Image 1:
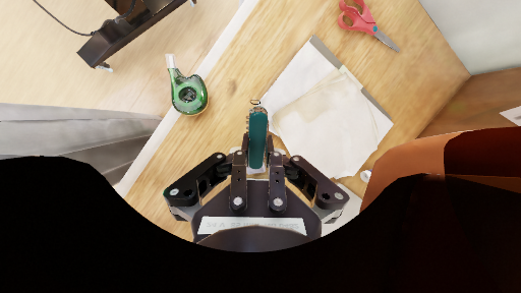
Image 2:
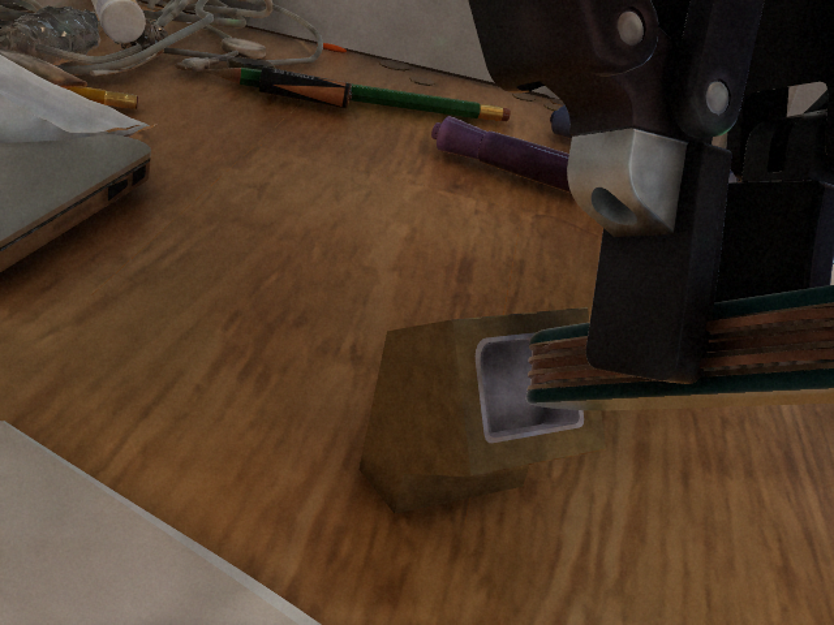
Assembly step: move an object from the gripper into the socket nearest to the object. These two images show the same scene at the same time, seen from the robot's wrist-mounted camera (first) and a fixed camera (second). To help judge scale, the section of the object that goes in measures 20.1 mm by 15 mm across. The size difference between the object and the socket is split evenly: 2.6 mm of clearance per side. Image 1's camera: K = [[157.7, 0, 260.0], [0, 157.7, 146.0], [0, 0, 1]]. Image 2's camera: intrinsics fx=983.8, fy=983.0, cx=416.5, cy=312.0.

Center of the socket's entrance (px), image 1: (255, 167)
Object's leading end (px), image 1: (255, 165)
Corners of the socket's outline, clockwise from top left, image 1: (245, 163), (262, 160), (265, 171), (247, 174)
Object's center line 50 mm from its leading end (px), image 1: (256, 139)
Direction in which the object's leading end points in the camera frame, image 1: [-0.05, 0.72, 0.70]
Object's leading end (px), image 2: (546, 373)
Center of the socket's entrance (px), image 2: (530, 384)
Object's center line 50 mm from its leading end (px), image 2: (730, 357)
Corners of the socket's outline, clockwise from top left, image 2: (477, 343), (569, 333), (580, 423), (489, 438)
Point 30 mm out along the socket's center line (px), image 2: (628, 377)
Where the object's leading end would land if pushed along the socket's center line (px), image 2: (529, 374)
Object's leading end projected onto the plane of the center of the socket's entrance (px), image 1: (255, 168)
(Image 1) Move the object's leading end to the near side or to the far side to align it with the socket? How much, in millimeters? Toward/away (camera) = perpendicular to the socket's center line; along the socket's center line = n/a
Far side, 2.0 mm
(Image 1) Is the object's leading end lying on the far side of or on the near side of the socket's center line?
Near side
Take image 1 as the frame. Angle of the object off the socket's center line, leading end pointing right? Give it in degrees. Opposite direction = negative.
-1.5
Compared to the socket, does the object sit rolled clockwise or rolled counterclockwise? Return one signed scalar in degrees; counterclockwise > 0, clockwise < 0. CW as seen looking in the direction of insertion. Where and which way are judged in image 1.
-12.3
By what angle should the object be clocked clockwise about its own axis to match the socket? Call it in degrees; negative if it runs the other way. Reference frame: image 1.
-12.3
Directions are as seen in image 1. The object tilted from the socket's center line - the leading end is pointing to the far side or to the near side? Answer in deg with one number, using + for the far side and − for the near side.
0.0
